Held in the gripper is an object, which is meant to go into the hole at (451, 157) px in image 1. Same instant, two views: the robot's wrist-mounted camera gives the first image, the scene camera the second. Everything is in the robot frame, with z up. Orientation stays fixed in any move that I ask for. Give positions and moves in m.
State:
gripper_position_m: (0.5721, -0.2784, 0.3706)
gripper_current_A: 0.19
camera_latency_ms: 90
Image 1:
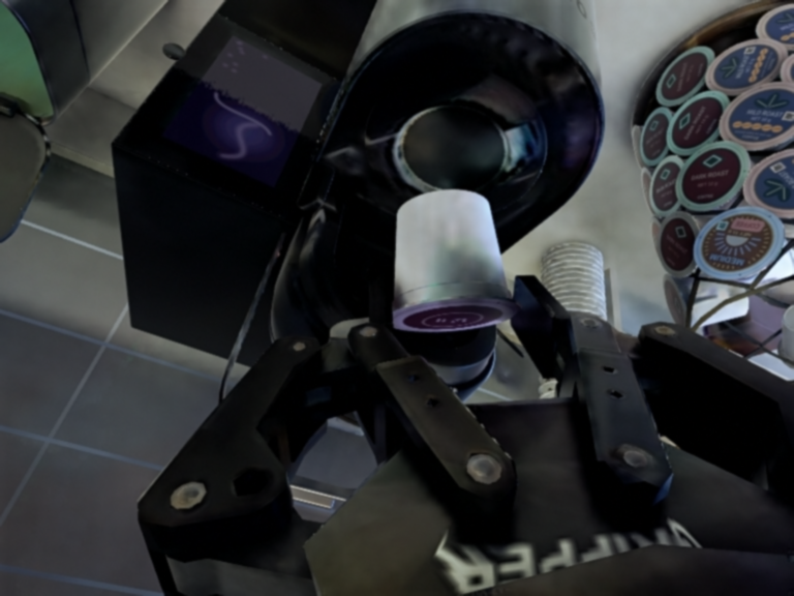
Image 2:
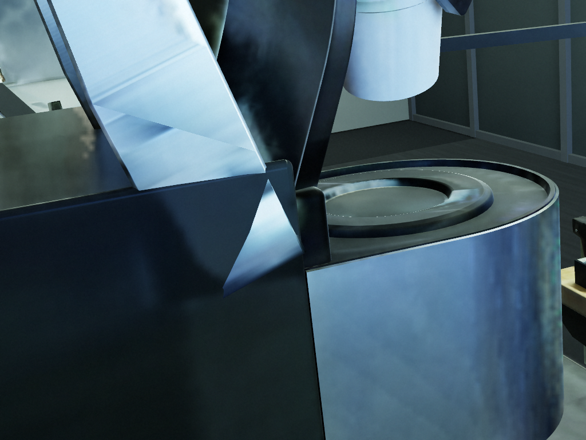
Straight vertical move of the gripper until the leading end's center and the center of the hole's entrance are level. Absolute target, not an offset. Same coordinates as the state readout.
(0.5721, -0.2784, 0.3265)

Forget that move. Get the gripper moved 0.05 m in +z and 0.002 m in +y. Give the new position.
(0.5721, -0.2764, 0.4206)
